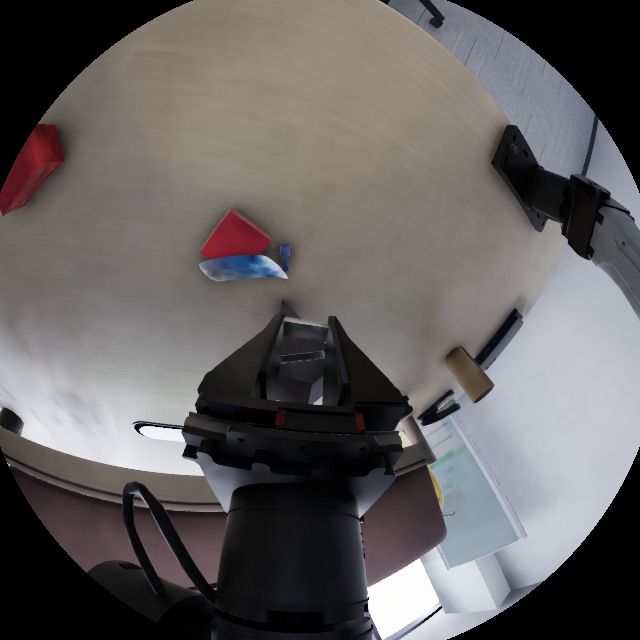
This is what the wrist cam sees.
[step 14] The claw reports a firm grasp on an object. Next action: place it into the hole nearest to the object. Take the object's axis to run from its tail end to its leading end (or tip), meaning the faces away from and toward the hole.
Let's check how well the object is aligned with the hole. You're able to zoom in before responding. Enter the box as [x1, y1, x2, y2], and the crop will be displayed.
[250, 300, 350, 400]
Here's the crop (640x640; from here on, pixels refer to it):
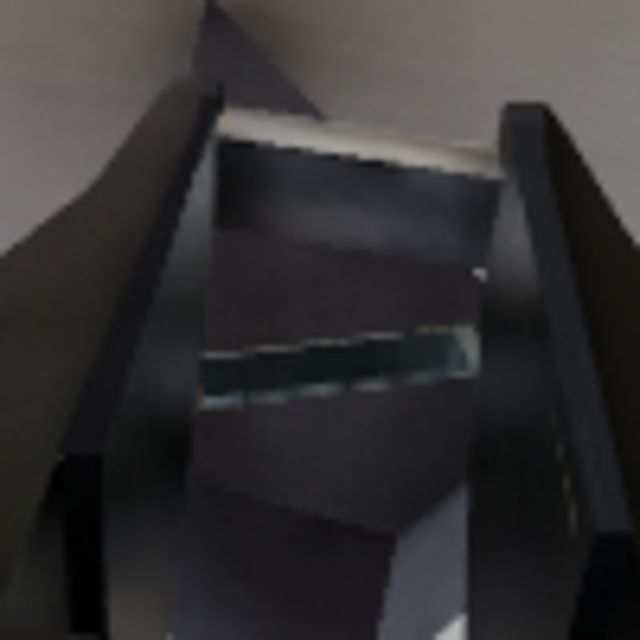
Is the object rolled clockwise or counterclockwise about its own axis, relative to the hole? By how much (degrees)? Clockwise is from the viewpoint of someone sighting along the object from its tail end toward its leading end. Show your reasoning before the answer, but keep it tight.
Across its leading end, its midline runs from (212, 210) to (496, 254)
Matched to the hole, that would run from (212, 242) to (487, 223)
So it's rolled about 22° clockwise
Final answer: Clockwise, 22°
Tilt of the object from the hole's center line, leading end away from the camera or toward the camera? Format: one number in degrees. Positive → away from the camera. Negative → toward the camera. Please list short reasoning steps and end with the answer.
If it were straight, the object would be seen about 49° from end-on
It's seen about 56° from end-on
Its tail end leans 56 - 49 = 7° away from the camera, so its leading end points toward the camera
Final answer: -7
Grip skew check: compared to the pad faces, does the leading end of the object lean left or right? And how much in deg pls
0°
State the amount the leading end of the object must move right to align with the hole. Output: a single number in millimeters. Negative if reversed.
-0.1
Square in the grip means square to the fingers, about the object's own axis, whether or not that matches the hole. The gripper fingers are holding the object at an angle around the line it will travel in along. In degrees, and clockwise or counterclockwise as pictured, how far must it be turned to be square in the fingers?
4 degrees, counterclockwise
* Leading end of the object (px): (353, 232)
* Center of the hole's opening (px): (334, 366)
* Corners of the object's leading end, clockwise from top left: (217, 195), (496, 238), (495, 270), (206, 226)
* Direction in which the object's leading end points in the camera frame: [-0.14, 0.85, 0.50]
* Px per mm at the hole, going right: 8.8
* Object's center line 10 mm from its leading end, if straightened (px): (363, 158)
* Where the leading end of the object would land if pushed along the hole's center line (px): (335, 366)
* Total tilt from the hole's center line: 7°
